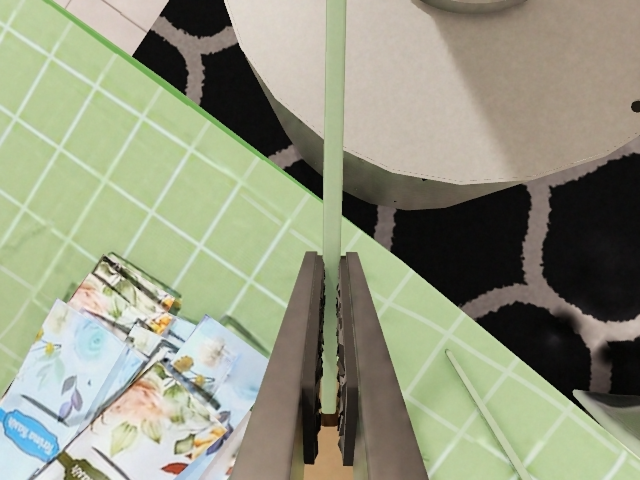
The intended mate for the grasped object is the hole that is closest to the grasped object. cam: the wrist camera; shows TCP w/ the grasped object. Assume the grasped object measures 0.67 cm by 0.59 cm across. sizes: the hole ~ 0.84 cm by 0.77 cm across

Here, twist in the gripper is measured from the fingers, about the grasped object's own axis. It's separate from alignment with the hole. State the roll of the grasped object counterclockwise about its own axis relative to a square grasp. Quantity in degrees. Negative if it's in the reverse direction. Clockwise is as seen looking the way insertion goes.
0
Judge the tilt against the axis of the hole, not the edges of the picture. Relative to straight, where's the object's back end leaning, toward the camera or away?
It's leaning away from the camera.
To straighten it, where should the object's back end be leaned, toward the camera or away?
It should be leaned toward the camera.
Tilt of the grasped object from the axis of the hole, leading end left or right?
Left
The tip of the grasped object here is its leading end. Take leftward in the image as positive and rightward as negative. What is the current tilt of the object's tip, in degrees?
5°
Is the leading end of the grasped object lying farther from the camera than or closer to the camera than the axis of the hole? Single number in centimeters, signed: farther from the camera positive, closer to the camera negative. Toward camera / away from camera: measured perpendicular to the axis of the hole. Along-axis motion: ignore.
+0.26
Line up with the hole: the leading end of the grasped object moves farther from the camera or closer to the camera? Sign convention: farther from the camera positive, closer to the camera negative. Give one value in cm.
-0.26
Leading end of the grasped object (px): [328, 408]
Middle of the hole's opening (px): [329, 417]
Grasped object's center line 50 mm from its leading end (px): [330, 327]
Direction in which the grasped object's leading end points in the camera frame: [0.00, 0.89, 0.45]
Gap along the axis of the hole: 0.27 cm
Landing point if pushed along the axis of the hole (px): [329, 411]
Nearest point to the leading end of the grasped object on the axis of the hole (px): [329, 414]
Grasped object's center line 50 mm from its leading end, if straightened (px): [318, 331]
